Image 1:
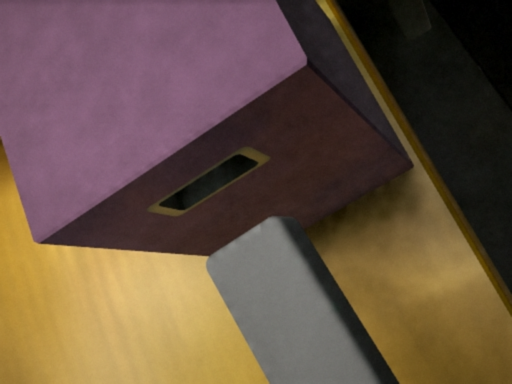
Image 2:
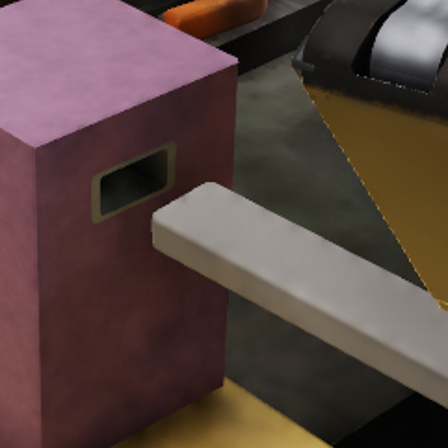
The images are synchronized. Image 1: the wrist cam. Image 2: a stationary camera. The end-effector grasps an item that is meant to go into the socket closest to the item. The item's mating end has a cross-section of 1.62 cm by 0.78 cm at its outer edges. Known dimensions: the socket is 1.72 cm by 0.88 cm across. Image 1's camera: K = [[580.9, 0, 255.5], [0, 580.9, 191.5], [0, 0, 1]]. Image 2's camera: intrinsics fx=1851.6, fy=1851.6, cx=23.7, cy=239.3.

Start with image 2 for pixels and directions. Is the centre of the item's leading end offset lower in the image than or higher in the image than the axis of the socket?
lower
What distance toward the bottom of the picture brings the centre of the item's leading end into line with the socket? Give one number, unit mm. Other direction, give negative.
-0.8
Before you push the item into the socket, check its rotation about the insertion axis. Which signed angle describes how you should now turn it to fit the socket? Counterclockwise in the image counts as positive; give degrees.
-5°
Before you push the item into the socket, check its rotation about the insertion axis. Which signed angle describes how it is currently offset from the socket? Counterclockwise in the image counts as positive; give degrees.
+5°
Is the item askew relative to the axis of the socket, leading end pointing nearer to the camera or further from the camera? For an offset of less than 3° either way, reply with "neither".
nearer
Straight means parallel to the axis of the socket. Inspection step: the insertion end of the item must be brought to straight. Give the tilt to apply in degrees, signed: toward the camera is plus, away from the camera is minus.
-5°
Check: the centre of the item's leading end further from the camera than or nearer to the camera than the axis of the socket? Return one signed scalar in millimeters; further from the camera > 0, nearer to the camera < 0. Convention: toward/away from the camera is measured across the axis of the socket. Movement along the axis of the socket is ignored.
2.4
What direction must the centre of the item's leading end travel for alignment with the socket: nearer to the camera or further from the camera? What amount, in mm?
2.4 mm nearer
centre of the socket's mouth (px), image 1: (209, 183)
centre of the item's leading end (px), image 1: (245, 235)
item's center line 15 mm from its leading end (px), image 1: (290, 313)
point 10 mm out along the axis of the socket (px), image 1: (231, 235)
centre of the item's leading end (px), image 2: (176, 211)
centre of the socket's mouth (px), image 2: (134, 182)
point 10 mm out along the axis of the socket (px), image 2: (169, 202)
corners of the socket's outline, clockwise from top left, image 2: (100, 177), (168, 147), (167, 186), (100, 217)
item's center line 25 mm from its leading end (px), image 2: (279, 267)
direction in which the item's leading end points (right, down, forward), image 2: [-0.70, -0.41, 0.59]
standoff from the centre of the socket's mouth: 10.4 mm
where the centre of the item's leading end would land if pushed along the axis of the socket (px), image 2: (139, 189)
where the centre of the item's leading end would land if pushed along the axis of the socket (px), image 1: (221, 182)
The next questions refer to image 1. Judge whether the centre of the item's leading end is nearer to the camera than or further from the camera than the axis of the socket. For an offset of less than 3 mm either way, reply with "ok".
ok
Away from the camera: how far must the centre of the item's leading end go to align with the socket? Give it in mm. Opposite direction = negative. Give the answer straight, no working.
-1.6
